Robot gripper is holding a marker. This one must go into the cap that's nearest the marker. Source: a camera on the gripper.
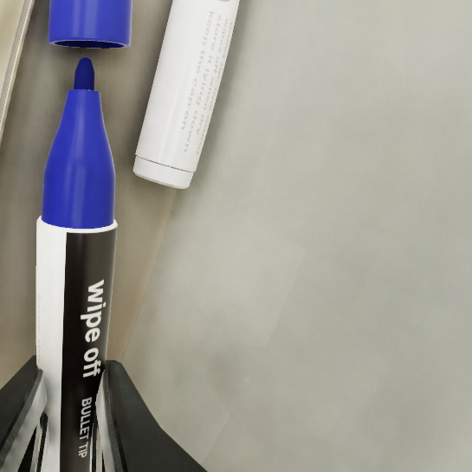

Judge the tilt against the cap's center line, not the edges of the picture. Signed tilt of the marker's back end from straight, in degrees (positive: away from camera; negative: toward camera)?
-7°
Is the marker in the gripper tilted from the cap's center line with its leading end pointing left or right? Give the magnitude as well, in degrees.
0°
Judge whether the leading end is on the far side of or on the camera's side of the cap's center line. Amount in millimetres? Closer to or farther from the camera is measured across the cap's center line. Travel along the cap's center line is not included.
Hard to tell from this view: probably between 13 mm to the camera's side and 3 mm to the camera's side. A closer look or another angle would help.
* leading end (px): (85, 56)
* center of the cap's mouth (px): (89, 44)
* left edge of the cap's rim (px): (54, 43)
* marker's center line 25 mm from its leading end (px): (79, 175)
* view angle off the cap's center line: 84°
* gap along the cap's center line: 3 mm
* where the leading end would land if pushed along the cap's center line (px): (86, 41)
